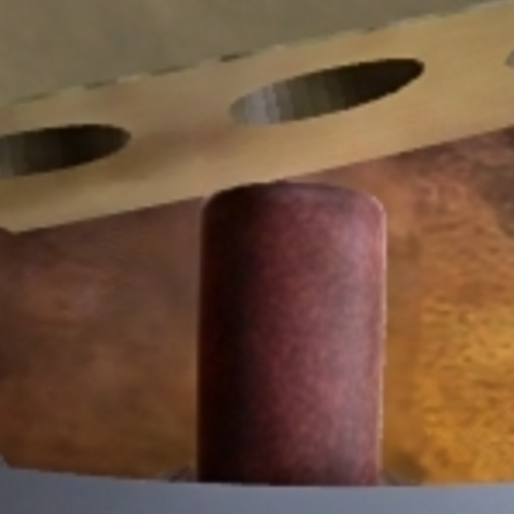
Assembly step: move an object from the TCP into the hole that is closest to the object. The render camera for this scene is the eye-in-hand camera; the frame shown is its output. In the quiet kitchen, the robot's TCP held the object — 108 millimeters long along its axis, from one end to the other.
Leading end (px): (292, 191)
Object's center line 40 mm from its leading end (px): (288, 419)
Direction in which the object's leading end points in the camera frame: [0.02, -0.95, 0.31]
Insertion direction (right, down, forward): [-0.22, -0.93, 0.30]
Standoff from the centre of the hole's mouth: 14 mm
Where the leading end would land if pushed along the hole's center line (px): (275, 116)

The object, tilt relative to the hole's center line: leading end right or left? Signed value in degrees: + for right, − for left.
14

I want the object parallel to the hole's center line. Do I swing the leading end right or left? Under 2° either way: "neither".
Left

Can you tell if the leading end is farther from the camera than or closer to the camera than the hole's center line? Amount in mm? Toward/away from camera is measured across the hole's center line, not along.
Unclear from this view: somewhere between 0 mm and 11 mm farther. I'd look again from closer, or from another side.
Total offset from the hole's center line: 12 mm
